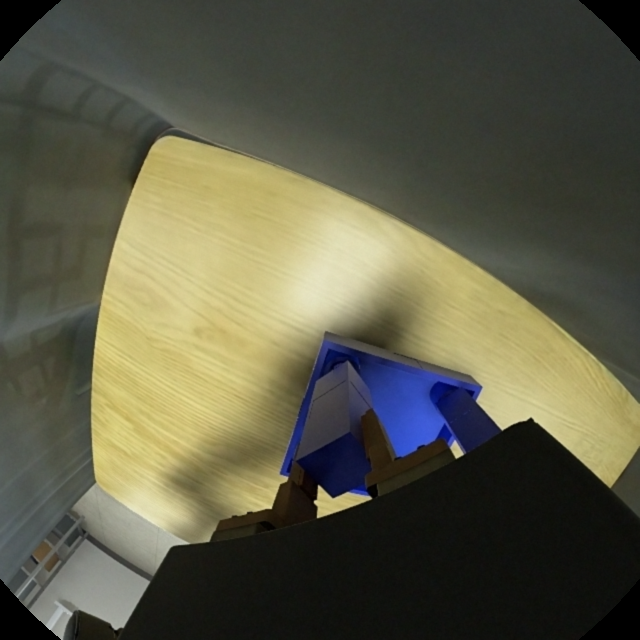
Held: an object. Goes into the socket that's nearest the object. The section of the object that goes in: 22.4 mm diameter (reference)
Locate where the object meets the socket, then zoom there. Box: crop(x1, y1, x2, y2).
crop(290, 340, 390, 440)
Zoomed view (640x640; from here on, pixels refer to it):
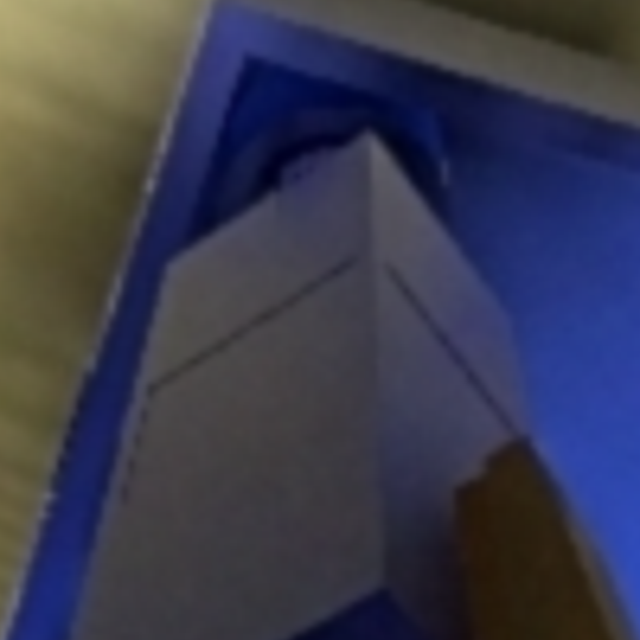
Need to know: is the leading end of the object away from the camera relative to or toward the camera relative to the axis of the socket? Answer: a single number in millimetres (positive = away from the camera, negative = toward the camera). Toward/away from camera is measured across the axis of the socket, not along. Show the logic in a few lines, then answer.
Leading end at [339, 218], socket at [334, 217]
Gap along the axis ≈ 4.7 mm
Pushed straight in, it lands at [338, 204]
Its miss has a component of 12.4 px toward the camera
Scale that way ≈ 6.82 px/mm
Offset = 12.4 / 6.82 = 1.8 mm
=> -1.8
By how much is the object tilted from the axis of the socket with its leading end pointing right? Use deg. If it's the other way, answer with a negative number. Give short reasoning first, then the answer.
Leading end at [339, 218]
50 mm back along its center line: [335, 382]
If it were straight, that would be at [341, 398]
The difference has a component of 5.8 px left
At about 9.41 px/mm, that's 5.8 / 9.41 = 0.6 mm
Its tail end leans asin(0.6 / 50) = 1° that way, so its leading end points right
=> +1
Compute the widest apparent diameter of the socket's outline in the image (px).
182
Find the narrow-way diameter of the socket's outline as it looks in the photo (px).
166
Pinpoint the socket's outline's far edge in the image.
[335, 299]
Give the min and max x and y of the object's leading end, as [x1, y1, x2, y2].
[262, 147, 416, 288]
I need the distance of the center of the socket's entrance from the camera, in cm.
24.6 cm
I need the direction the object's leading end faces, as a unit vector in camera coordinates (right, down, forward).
[0.08, -0.17, 0.98]
